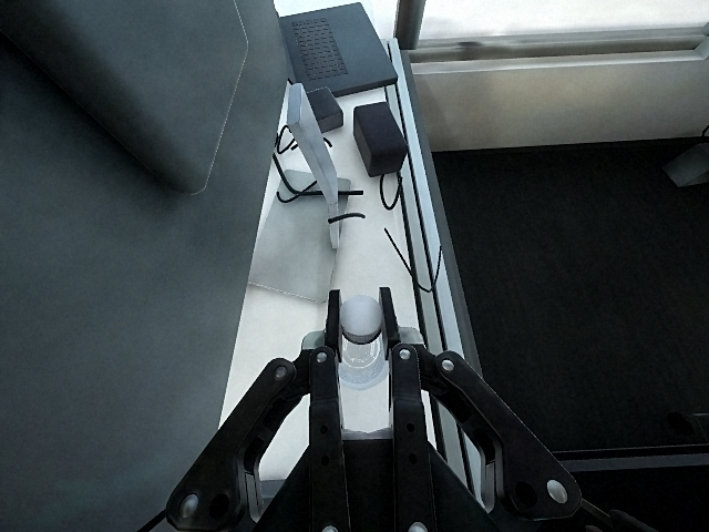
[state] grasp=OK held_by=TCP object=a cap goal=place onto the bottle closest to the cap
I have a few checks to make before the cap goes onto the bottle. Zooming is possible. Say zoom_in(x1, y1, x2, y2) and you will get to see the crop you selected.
zoom_in(300, 270, 420, 390)
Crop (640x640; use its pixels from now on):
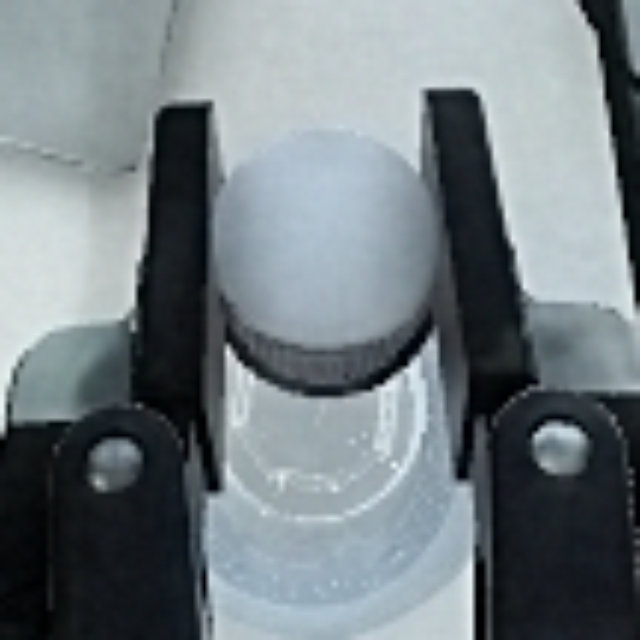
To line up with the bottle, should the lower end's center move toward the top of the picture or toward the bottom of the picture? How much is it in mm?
13 mm down
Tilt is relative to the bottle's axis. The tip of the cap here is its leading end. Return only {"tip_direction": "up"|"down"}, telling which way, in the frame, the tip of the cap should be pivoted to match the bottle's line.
{"tip_direction": "up"}
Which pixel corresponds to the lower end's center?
(324, 280)
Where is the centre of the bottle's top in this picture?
(315, 400)
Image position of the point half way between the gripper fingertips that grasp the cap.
(318, 141)
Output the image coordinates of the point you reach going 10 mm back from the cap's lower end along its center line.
(324, 252)
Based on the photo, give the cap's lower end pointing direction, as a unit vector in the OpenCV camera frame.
[0.03, 0.51, 0.86]
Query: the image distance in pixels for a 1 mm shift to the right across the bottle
8.1
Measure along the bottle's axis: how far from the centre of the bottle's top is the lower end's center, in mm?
Hard to tell when looking along the axis: roughly 3 to 21 mm. A side view would settle it.
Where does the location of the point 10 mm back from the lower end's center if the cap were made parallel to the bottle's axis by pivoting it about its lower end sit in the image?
(326, 266)
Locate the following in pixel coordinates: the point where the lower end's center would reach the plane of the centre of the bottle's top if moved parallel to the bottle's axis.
(322, 296)
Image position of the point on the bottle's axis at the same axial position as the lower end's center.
(316, 392)
